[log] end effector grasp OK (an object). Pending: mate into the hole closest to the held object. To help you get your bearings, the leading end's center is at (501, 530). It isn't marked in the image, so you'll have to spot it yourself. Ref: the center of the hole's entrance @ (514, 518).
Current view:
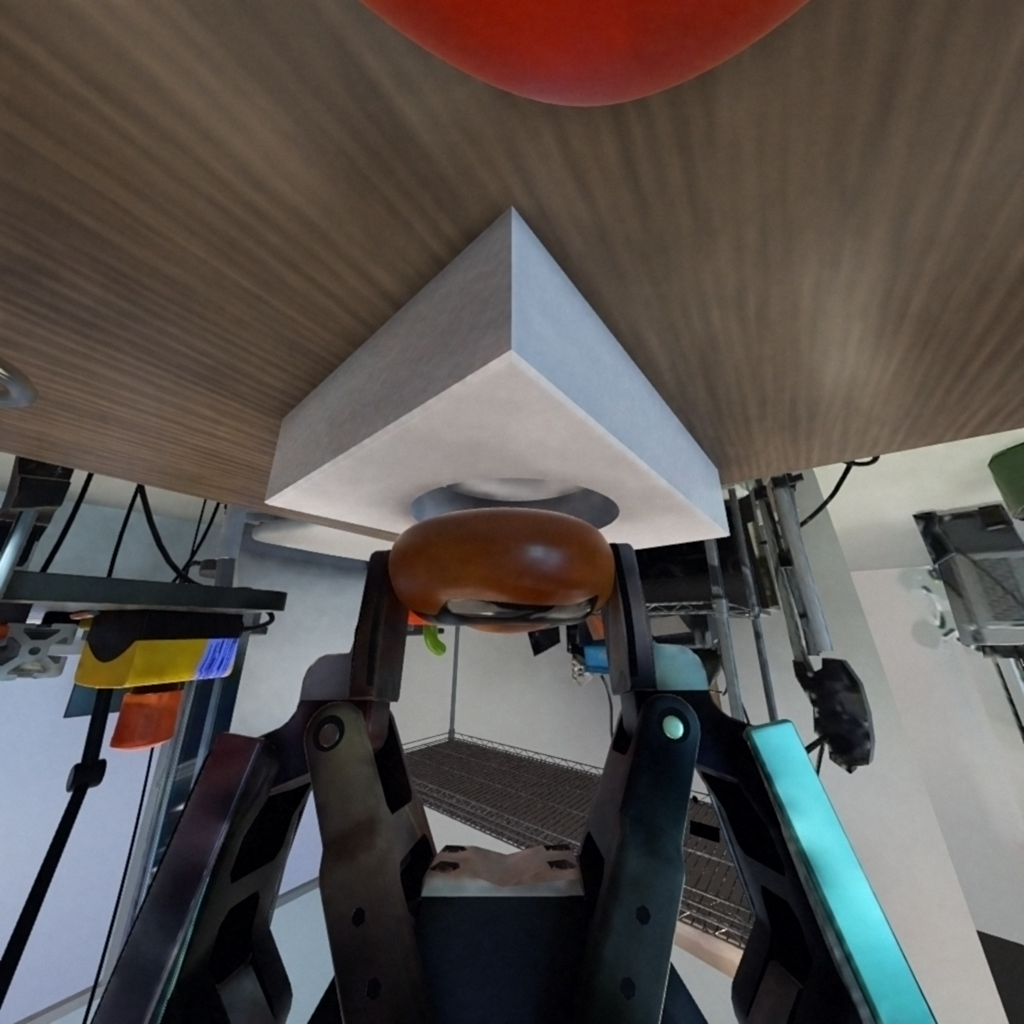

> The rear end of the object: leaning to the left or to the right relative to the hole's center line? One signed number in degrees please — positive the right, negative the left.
1.7
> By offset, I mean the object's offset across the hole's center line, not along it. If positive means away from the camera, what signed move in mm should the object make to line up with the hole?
+5.6 mm
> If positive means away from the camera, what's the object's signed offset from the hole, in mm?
-5.6 mm
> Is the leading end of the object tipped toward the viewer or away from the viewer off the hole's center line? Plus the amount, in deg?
1.3 degrees toward
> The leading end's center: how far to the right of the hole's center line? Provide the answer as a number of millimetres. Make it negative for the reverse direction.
-3.9
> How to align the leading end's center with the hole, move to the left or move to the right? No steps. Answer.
right
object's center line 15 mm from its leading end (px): (502, 581)
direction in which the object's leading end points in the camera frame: [-0.03, -0.96, 0.29]
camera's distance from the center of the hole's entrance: 11.9 cm
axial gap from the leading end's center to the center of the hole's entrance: 5.6 mm
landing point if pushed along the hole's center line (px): (501, 513)
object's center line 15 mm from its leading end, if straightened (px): (501, 580)
